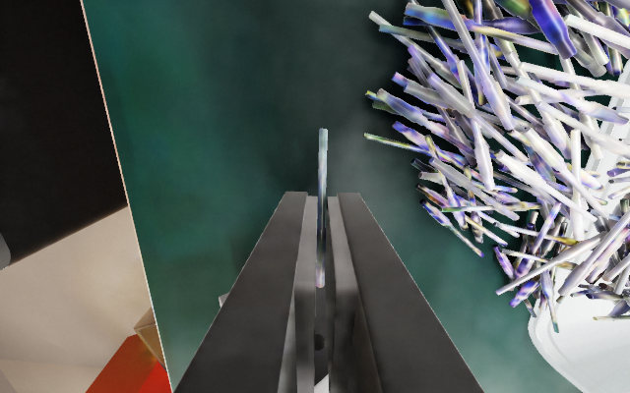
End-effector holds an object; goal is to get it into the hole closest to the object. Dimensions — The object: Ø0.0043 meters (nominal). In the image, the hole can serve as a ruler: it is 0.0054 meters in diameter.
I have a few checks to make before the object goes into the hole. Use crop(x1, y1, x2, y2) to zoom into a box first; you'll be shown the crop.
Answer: crop(190, 150, 410, 370)
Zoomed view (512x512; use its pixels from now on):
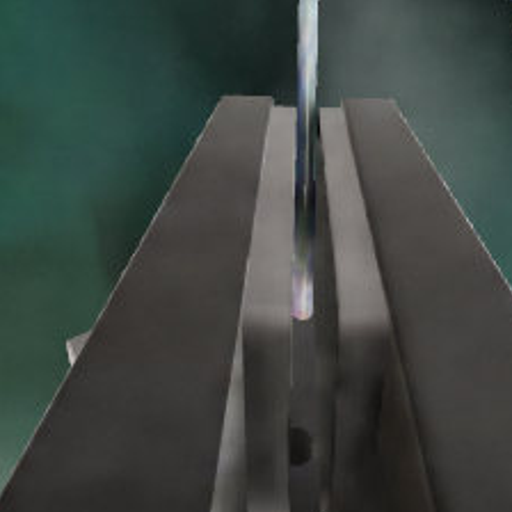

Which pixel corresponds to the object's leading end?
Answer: (302, 313)

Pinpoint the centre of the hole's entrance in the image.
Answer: (295, 445)

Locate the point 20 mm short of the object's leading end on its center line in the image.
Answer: (304, 191)

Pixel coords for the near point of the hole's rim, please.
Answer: (294, 465)

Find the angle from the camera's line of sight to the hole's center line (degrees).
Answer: 33

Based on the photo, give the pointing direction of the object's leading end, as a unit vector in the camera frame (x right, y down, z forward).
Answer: [-0.01, 0.95, 0.31]

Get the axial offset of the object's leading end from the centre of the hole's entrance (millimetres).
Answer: 16.4

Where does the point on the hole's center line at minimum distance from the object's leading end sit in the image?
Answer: (299, 363)

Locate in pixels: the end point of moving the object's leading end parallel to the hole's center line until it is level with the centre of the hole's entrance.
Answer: (298, 392)

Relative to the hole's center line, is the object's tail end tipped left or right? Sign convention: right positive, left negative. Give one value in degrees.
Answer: -1

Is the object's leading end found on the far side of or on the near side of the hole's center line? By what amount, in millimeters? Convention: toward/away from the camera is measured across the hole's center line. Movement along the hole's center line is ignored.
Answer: 8.5 mm to the far side

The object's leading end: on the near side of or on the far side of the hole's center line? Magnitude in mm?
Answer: 8.5 mm to the far side

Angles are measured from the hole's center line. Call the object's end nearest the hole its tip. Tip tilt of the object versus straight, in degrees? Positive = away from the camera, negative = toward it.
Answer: -4°

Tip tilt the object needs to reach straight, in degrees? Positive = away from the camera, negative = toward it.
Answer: +4°

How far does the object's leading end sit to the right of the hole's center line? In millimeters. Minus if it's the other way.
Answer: 0.1
